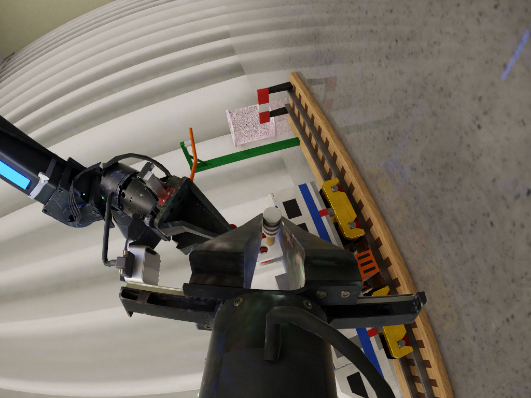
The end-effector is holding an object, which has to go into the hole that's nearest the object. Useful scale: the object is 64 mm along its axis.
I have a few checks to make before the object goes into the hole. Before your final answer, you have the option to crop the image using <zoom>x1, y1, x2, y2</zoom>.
<zoom>210, 180, 310, 280</zoom>
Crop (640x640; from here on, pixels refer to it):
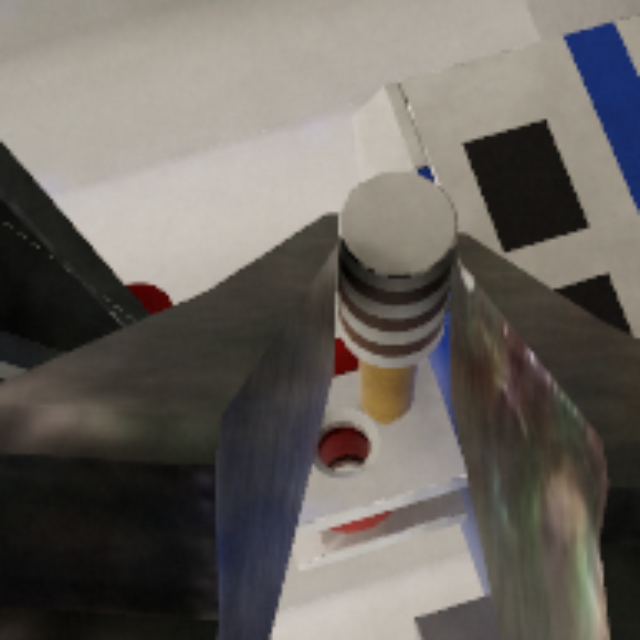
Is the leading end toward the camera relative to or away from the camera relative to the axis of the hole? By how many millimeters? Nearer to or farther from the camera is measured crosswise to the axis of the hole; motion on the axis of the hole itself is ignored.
away, 0.8 mm
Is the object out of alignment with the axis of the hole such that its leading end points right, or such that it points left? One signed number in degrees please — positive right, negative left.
-2
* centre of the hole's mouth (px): (342, 443)
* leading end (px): (384, 415)
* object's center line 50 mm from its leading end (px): (394, 272)
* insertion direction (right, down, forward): [0.02, 0.49, 0.87]
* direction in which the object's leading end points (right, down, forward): [-0.01, 0.51, 0.86]
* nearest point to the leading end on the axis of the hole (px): (340, 421)
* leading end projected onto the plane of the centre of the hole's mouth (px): (384, 436)
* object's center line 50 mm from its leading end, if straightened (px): (384, 278)
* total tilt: 2°
